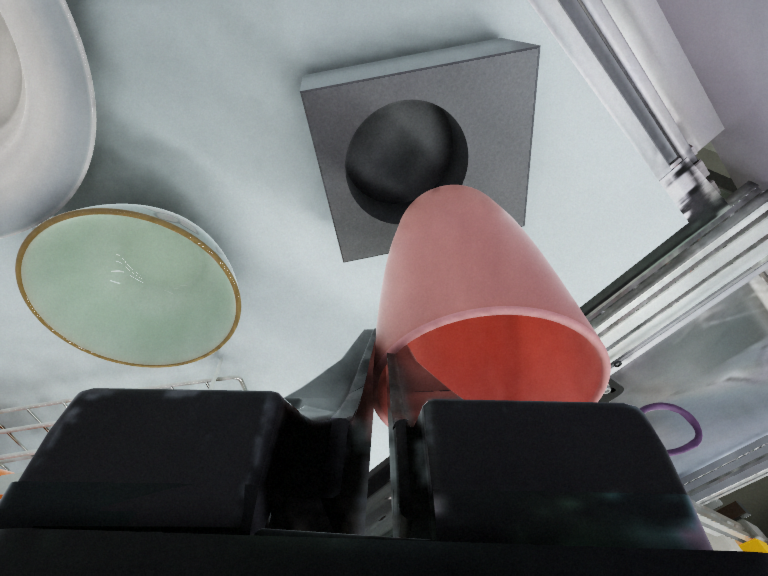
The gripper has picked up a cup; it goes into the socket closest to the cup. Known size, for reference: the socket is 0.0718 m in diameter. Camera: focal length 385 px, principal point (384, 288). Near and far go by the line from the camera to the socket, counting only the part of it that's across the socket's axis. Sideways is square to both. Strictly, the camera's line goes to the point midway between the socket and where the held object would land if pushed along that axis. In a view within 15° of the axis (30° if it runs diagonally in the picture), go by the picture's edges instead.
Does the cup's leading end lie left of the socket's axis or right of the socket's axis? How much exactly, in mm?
2.9 mm right
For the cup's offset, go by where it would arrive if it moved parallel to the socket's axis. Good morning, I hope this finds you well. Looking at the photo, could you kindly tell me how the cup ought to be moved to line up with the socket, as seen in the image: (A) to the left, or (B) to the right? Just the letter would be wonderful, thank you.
A
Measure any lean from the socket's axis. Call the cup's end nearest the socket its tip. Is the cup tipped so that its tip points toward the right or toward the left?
Its tip points toward the right.
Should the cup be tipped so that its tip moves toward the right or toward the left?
Its tip should move toward the left.
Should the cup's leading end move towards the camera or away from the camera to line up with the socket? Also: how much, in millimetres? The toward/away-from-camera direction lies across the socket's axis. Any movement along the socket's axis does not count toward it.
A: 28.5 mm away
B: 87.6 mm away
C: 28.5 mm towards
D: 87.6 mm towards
C
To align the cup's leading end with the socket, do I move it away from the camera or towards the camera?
towards
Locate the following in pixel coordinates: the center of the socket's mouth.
(407, 168)
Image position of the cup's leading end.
(448, 229)
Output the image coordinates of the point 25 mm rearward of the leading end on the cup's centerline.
(454, 256)
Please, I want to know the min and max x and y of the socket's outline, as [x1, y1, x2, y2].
[345, 99, 468, 224]
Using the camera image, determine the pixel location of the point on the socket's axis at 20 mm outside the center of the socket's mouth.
(414, 180)
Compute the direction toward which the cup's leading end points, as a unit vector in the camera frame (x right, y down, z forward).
[0.01, -0.64, 0.77]
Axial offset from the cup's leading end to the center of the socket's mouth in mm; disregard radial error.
34.0 mm
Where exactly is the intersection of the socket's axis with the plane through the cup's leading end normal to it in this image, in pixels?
(420, 191)
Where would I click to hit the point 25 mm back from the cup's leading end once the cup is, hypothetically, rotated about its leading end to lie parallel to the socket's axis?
(462, 253)
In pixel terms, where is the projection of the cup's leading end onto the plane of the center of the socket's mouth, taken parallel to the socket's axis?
(433, 203)
